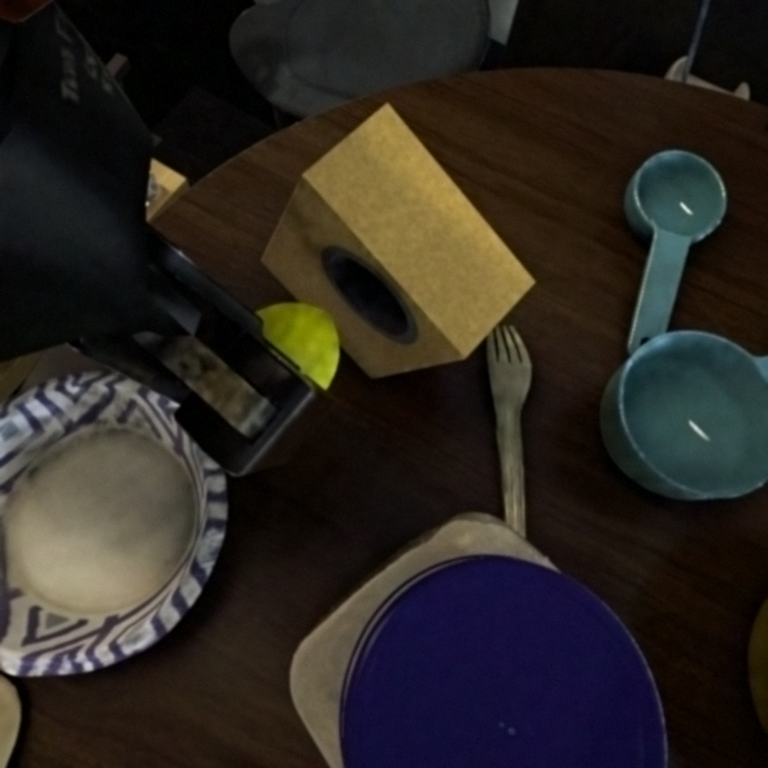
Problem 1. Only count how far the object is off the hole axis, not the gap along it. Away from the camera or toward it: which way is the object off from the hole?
toward

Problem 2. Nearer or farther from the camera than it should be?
nearer

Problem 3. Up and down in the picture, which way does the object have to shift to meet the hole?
Down

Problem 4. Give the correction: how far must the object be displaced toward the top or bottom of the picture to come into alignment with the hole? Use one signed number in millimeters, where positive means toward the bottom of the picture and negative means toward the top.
+7.1 mm

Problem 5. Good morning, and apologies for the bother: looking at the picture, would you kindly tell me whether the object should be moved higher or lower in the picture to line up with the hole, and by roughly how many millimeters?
Lower, by 7.1 mm
